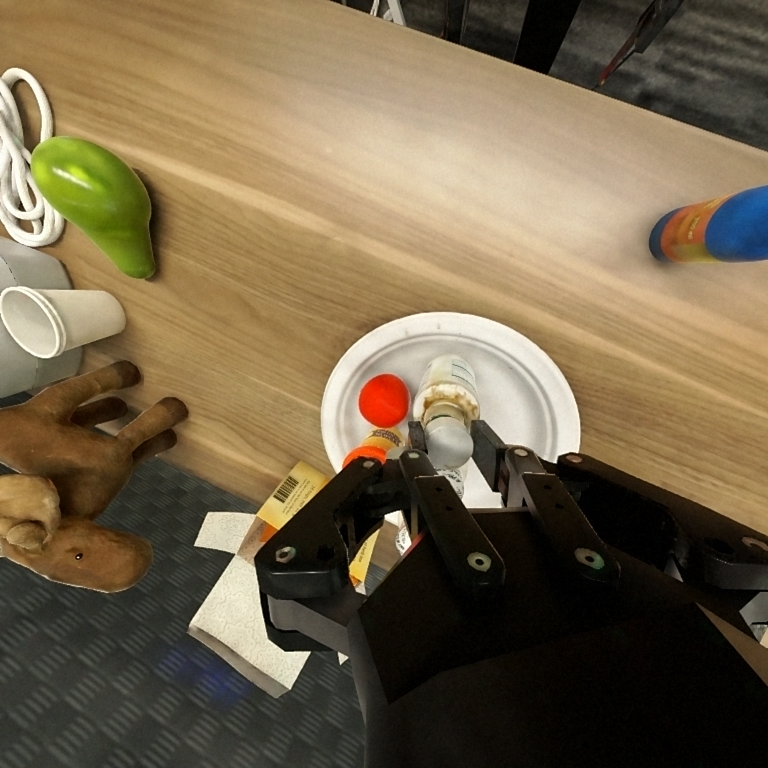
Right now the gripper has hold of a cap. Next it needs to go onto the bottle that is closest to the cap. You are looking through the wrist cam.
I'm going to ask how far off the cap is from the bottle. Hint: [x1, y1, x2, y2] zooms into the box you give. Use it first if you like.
[400, 390, 500, 490]
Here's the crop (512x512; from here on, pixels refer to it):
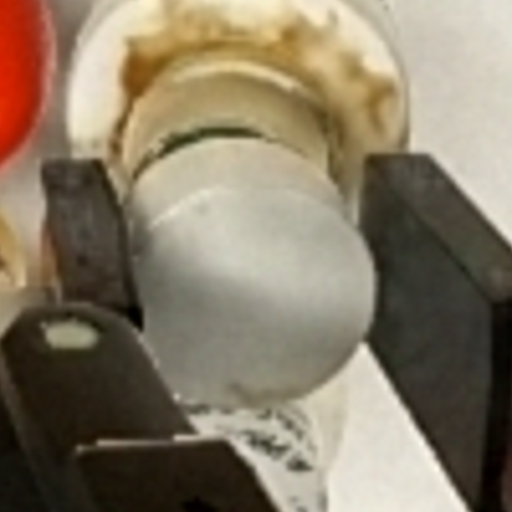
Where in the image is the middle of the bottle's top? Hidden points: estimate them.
(225,203)
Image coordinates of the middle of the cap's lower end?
(227,251)
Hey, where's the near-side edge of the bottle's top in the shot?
(234,117)
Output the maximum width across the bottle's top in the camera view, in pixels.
196 px
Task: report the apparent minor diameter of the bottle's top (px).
166 px
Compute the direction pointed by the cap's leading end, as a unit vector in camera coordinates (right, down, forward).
[-0.02, -0.27, 0.96]
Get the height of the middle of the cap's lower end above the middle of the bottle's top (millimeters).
5.4 mm
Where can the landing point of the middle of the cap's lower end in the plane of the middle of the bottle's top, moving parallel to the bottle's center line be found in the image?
(230,226)
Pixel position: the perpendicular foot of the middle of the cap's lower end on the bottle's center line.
(223,227)
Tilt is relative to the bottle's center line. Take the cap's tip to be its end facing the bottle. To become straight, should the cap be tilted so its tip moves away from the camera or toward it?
It should be tilted so its tip moves toward the camera.
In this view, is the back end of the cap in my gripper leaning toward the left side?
No
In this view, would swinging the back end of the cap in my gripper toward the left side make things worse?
No
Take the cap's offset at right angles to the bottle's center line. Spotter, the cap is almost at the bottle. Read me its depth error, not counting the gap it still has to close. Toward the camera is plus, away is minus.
-2.9 mm
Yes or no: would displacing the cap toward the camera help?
Yes
